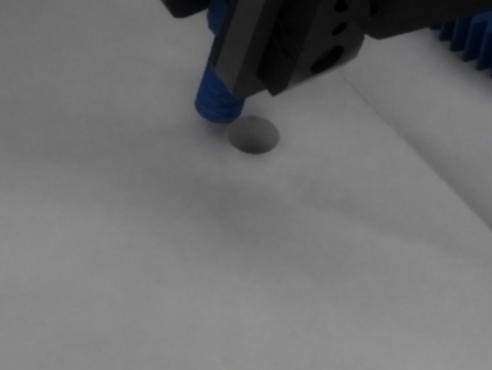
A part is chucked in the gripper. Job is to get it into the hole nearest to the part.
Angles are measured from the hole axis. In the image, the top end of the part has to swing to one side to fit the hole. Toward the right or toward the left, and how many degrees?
Toward the left, 7°
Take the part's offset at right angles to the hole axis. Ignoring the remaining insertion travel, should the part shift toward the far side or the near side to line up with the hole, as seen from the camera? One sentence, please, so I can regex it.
It should shift toward the near side.
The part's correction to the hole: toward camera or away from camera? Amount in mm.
Toward camera, 1.6 mm.
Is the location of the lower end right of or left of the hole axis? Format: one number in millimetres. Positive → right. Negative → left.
-6.6
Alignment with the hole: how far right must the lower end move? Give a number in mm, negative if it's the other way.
6.6
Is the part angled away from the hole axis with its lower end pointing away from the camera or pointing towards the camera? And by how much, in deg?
away, 2°
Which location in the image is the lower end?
(217, 106)
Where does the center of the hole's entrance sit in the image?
(253, 134)
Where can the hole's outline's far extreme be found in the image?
(255, 115)
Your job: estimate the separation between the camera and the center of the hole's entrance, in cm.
48.8 cm
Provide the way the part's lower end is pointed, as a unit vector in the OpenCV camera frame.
[-0.23, 0.58, 0.78]
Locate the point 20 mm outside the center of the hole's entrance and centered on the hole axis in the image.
(265, 50)
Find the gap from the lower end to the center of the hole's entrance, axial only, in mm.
3.8 mm
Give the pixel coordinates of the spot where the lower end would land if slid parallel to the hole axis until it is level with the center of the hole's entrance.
(215, 121)
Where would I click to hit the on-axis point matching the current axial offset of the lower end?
(255, 118)
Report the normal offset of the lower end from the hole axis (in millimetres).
6.8 mm
